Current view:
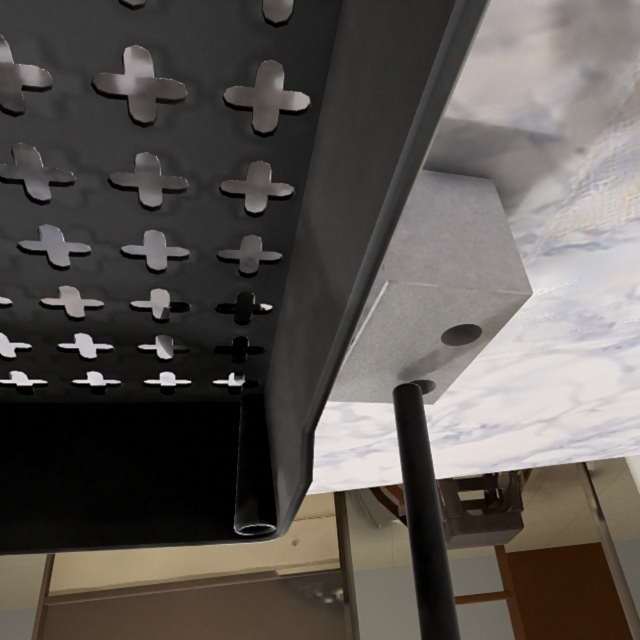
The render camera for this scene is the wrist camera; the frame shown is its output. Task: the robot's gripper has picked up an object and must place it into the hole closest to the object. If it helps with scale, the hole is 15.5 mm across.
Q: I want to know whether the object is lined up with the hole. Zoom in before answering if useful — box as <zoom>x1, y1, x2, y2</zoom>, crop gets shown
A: <zoom>280, 330, 470, 520</zoom>
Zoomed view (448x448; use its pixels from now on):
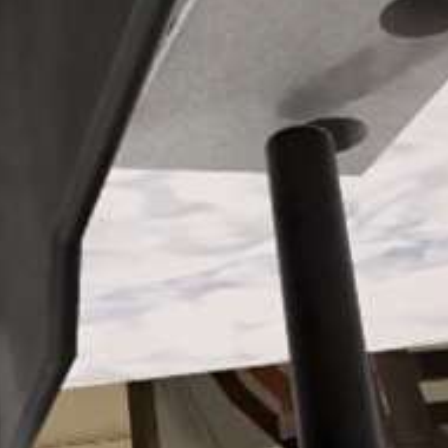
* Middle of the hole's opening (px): [326, 137]
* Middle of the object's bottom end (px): [298, 143]
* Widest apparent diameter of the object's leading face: 70 px
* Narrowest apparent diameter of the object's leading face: 38 px
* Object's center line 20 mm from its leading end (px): [312, 245]
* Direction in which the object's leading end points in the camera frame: [-0.02, -0.76, 0.65]
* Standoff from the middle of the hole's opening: 6.5 mm
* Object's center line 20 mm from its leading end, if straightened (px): [318, 251]
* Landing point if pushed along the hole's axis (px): [292, 110]

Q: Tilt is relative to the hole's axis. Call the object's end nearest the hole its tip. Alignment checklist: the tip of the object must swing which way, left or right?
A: left

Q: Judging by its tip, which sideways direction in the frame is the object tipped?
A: Right

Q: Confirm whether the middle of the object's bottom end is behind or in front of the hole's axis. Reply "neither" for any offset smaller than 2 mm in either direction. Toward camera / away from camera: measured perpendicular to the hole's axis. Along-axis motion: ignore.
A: In front

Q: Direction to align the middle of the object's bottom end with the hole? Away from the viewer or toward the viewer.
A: Away

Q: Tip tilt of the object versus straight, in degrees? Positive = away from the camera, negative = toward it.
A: +7°

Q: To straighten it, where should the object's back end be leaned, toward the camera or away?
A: It should be leaned away from the camera.

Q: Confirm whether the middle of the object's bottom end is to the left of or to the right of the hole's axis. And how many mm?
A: 5.1 mm left

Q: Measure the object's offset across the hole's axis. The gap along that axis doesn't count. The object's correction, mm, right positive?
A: 5.1 mm
